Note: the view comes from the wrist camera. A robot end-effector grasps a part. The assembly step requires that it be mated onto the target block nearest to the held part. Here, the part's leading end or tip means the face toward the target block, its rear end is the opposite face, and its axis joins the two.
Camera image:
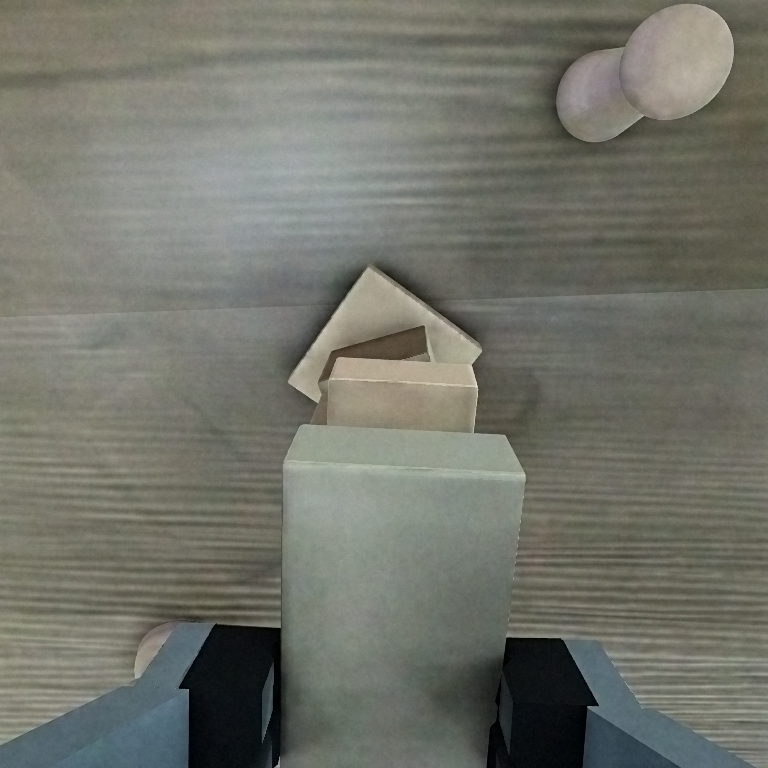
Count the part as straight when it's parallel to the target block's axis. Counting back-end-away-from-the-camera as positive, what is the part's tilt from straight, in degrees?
-3.9 degrees

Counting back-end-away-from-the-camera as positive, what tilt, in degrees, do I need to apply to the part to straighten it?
3.9 degrees

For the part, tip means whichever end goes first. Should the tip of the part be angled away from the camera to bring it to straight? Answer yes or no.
no

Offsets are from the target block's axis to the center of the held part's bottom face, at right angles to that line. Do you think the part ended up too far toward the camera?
Yes
